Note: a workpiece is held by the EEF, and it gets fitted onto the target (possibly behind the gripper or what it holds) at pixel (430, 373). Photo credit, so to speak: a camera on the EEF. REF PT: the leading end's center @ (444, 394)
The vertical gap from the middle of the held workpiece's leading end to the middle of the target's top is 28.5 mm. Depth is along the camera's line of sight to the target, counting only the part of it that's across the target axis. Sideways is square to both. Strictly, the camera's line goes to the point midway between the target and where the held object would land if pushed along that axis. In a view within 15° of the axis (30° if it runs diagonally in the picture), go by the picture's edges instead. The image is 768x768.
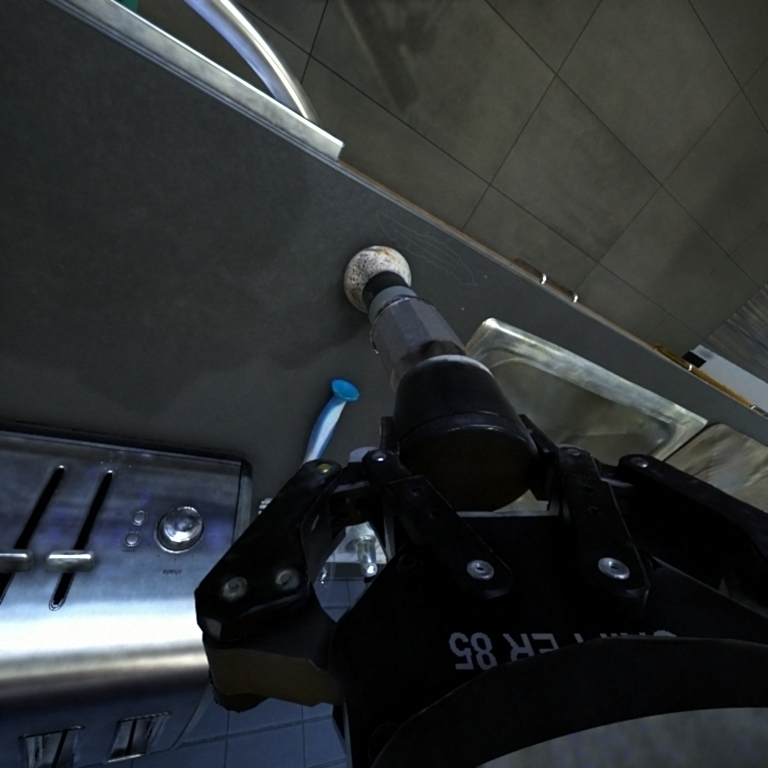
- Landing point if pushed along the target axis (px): (426, 362)
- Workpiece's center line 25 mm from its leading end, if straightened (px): (464, 429)
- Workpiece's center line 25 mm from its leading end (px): (452, 430)
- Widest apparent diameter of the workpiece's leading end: 101 px
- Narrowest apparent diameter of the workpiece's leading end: 75 px
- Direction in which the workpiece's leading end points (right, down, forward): [0.00, -0.63, 0.78]
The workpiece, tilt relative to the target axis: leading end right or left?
Right
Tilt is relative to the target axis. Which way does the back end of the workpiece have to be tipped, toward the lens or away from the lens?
Away from the lens
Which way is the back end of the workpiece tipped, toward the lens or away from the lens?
Toward the lens
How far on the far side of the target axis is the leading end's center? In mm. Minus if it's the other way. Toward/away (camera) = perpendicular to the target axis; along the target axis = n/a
-9.0
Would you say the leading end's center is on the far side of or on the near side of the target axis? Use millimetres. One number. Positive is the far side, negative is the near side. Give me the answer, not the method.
-9.0
